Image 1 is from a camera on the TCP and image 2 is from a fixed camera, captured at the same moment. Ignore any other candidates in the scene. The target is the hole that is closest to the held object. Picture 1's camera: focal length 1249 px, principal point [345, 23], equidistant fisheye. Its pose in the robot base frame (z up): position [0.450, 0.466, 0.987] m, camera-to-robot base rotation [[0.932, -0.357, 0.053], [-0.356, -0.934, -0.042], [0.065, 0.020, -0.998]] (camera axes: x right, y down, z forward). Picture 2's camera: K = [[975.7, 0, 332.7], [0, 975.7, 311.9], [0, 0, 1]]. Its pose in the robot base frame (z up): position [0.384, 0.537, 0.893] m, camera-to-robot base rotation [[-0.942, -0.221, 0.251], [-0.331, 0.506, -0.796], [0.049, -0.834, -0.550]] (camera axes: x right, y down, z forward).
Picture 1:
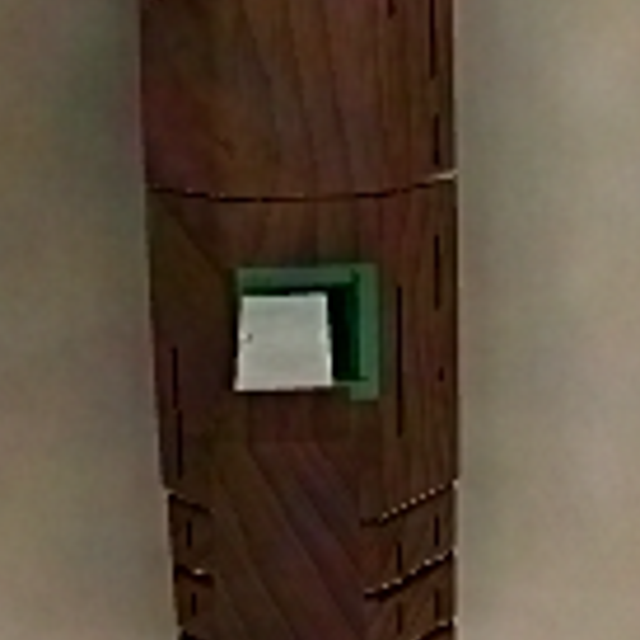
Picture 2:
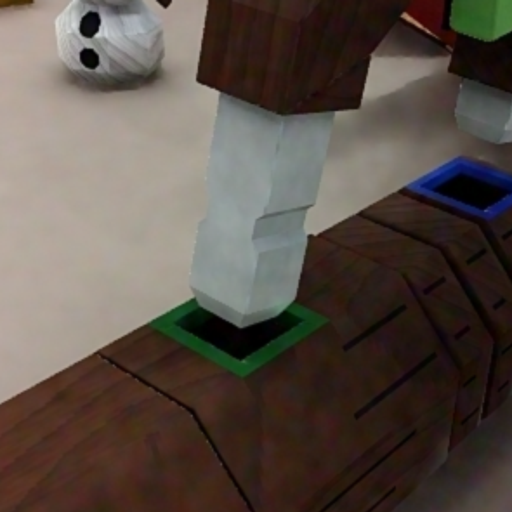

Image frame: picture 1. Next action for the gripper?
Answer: Swing the held object's tail end 13 degrees up in the image, pivoting on its leading end. Shift the held object 3.4 mm right and 3.5 mm down in the image. Then guide it straight in.
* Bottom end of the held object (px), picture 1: [285, 321]
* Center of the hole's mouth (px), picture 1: [308, 335]
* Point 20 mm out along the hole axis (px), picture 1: [313, 374]
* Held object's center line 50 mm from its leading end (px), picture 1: [286, 529]
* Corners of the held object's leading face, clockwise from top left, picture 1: [249, 291], [319, 289], [321, 350], [253, 352]
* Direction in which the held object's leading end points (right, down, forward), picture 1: [-0.04, -0.24, 0.97]
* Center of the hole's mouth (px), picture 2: [239, 321]
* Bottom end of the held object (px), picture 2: [238, 311]
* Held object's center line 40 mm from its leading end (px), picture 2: [287, 53]
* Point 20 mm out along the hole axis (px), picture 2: [238, 211]
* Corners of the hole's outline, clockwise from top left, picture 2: [176, 323], [237, 288], [300, 320], [241, 358]
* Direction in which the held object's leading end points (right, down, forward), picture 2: [-0.21, 0.89, 0.40]
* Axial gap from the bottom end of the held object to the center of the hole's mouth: 5.1 mm
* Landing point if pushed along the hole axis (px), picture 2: [238, 339]
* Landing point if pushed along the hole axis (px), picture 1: [285, 312]
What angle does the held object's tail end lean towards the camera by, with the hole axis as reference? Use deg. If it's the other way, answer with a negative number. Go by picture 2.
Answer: -9
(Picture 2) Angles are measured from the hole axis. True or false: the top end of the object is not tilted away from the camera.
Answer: False
